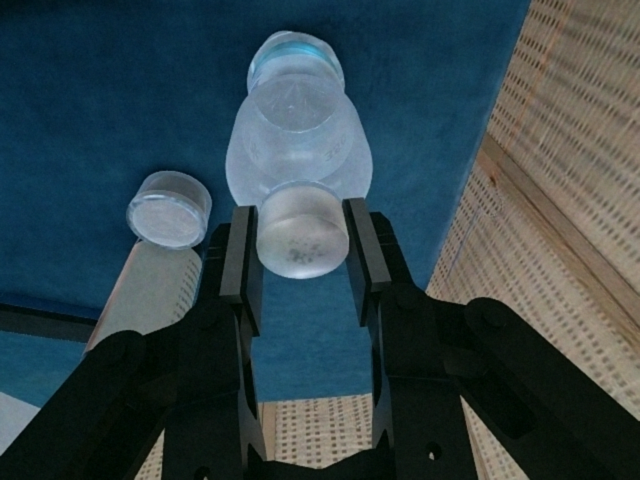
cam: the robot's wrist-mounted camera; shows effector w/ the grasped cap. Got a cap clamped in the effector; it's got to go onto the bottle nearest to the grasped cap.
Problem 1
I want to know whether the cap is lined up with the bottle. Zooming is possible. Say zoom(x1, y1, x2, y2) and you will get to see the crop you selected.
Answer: zoom(230, 160, 380, 310)
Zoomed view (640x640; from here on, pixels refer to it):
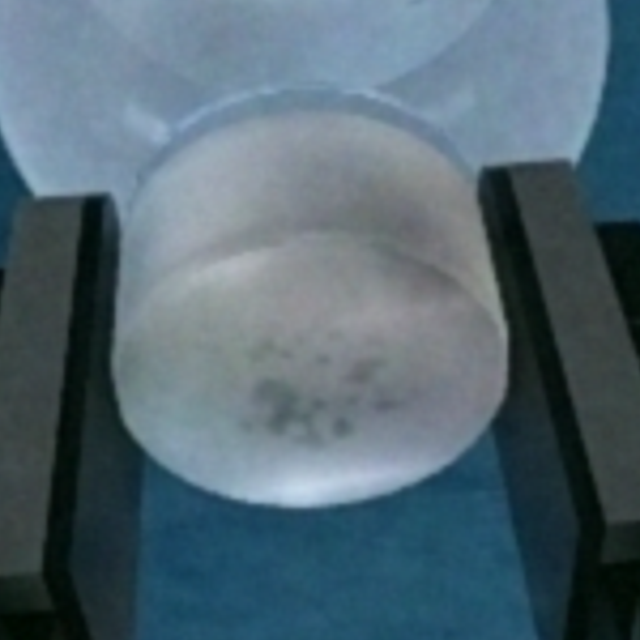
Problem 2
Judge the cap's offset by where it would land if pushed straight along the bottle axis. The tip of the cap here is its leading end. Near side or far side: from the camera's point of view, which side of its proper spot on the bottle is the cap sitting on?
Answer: Near side
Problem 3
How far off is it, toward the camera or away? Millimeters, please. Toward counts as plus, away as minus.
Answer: +2.0 mm
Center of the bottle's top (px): [307, 238]
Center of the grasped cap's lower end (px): [305, 257]
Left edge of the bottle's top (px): [124, 246]
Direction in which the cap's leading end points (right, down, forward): [-0.09, -0.72, 0.69]
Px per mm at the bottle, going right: 11.6
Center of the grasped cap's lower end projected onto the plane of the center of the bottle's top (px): [303, 221]
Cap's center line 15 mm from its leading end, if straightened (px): [310, 390]
